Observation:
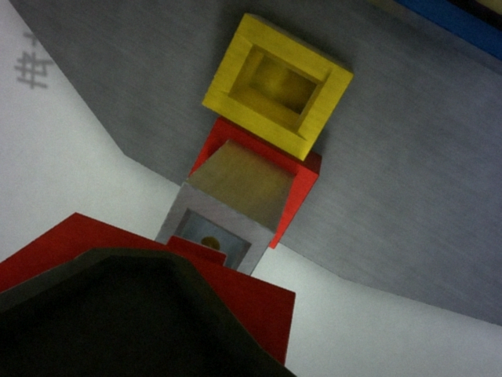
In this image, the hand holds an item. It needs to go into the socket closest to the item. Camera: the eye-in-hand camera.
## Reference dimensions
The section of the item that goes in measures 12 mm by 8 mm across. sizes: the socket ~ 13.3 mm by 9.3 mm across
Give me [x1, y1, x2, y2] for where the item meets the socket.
[120, 180, 290, 350]
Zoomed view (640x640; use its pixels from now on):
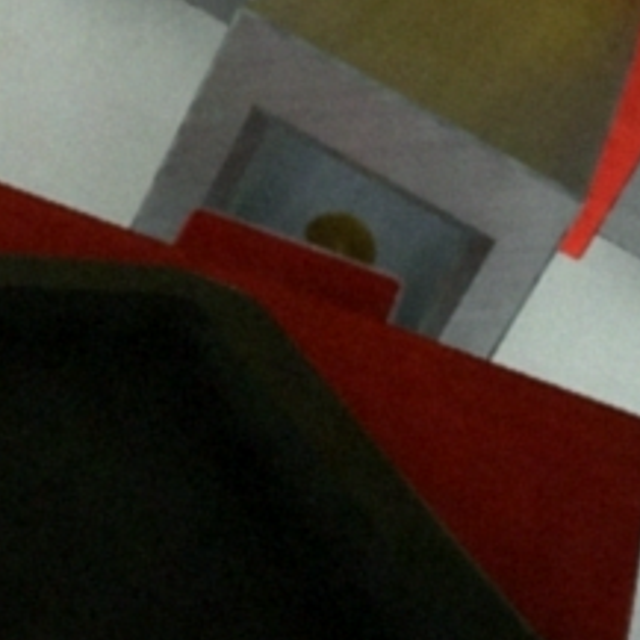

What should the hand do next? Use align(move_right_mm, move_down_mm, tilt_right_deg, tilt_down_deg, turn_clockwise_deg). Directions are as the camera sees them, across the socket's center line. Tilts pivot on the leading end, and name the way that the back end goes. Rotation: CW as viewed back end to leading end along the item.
align(1.5, -0.9, -1, 0, 11)

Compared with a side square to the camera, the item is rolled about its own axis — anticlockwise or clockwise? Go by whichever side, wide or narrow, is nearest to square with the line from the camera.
Anticlockwise
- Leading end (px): (299, 272)
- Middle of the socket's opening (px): (331, 252)
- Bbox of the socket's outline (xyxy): [184, 116, 483, 383]
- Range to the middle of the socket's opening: 10.5 cm
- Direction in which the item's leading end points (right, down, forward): [0.17, -0.30, 0.94]
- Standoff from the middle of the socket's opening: 1.2 mm
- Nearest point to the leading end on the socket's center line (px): (325, 260)
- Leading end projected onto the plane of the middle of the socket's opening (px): (305, 264)
